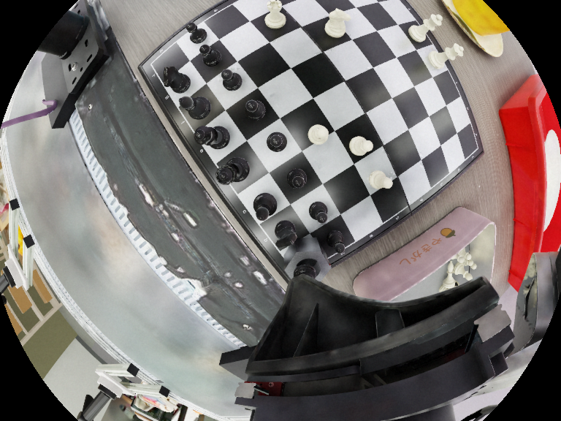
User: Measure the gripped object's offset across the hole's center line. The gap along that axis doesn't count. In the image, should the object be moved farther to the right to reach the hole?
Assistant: Yes
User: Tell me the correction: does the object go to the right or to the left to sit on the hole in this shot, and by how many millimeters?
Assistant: To the right, 3 millimeters
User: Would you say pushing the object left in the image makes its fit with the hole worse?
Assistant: Yes
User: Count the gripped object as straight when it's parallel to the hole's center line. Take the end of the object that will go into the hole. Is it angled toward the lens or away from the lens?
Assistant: Toward the lens
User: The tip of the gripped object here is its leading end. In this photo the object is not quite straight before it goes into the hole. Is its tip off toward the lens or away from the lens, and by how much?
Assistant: Toward the lens, 12°
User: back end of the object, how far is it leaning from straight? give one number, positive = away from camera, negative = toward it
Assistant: +12°
